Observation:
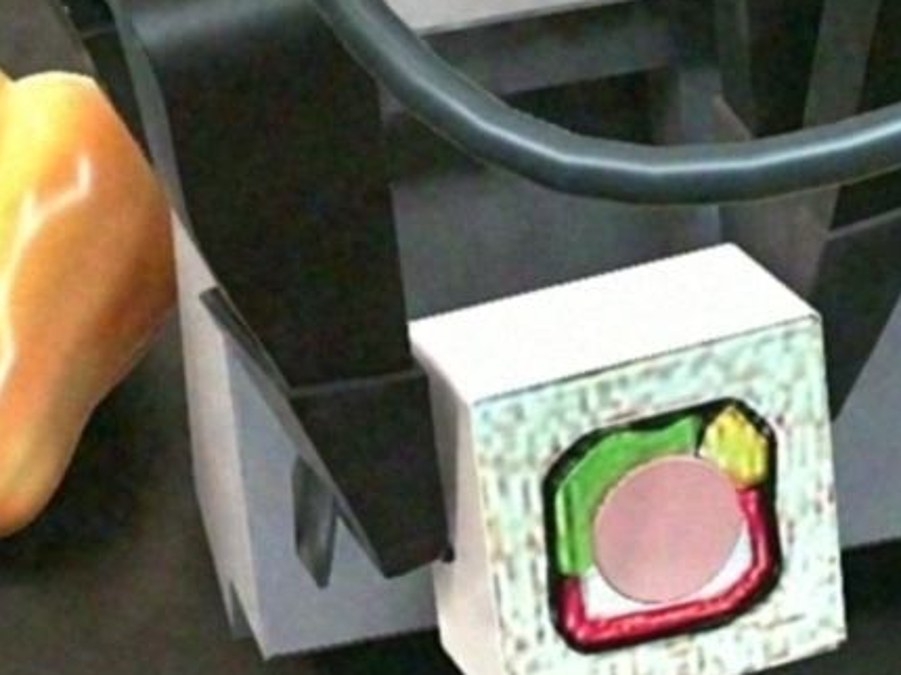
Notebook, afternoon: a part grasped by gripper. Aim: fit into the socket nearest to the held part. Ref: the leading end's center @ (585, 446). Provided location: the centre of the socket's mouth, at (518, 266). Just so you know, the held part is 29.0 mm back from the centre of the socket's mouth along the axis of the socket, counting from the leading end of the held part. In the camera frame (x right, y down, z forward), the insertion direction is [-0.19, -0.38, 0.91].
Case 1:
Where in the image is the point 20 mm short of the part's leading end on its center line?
(659, 521)
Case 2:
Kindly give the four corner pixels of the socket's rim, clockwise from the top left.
(325, 124), (676, 64), (701, 401), (364, 463)
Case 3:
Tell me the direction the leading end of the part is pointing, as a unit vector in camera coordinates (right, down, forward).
[-0.29, -0.37, 0.88]
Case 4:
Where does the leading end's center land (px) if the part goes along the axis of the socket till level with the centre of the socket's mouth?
(516, 345)
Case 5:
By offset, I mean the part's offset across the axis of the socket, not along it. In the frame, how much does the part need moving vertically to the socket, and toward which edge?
9 mm, toward the top edge
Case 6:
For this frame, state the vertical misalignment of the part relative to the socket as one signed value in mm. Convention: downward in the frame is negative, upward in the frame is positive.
-9 mm
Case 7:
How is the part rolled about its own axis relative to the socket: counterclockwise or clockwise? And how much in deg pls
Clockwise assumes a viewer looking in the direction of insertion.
Counterclockwise, 1°
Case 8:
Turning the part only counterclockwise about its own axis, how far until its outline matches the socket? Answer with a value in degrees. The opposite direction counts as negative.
-1
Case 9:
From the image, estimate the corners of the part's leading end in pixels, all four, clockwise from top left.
(397, 321), (734, 238), (762, 563), (440, 649)
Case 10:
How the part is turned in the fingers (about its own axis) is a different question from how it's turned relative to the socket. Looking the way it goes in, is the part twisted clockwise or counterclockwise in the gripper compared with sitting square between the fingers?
It's twisted clockwise in the gripper.
